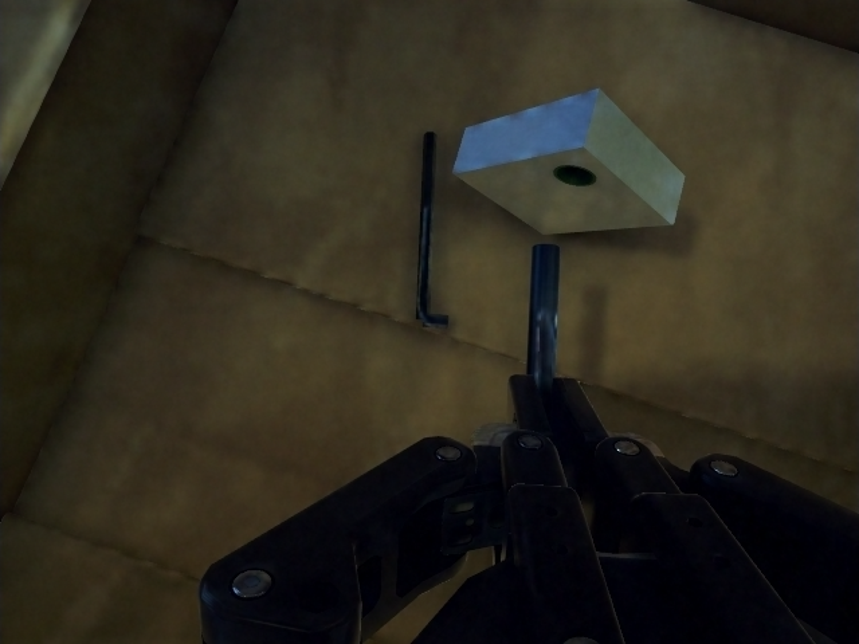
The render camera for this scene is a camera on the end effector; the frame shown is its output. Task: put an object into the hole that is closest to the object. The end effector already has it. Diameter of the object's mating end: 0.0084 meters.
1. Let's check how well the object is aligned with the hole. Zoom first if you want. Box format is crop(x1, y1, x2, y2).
crop(450, 150, 660, 360)
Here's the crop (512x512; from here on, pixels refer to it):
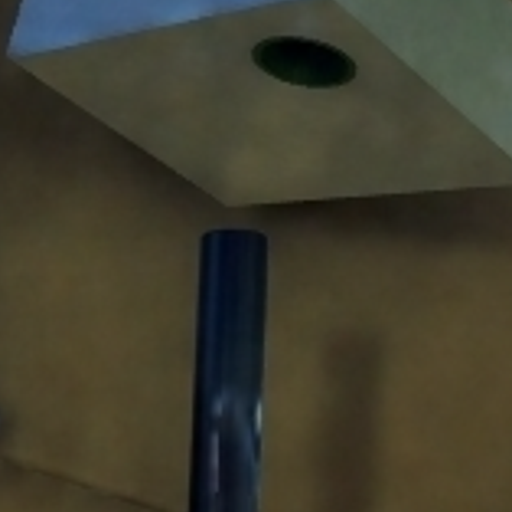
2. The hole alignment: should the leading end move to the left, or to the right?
Right
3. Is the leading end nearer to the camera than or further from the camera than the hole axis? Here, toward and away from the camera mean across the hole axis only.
Further
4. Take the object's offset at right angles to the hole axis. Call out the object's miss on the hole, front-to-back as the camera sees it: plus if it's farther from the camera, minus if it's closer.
+2 mm
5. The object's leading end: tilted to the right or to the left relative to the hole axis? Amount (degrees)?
Left, 12°
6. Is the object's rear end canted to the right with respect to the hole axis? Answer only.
Yes
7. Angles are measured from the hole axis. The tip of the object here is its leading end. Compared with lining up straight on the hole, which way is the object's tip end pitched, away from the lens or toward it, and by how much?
Toward the lens, 5°
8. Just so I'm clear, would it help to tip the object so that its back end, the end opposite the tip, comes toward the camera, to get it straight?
Yes
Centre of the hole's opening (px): [303, 62]
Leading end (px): [234, 236]
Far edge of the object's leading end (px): [232, 243]
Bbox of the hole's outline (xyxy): [258, 40, 348, 84]
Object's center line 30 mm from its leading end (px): [224, 481]
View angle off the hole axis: 64°
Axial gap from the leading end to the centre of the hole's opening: 23 mm
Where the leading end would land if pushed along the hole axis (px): [280, 64]
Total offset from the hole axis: 3 mm
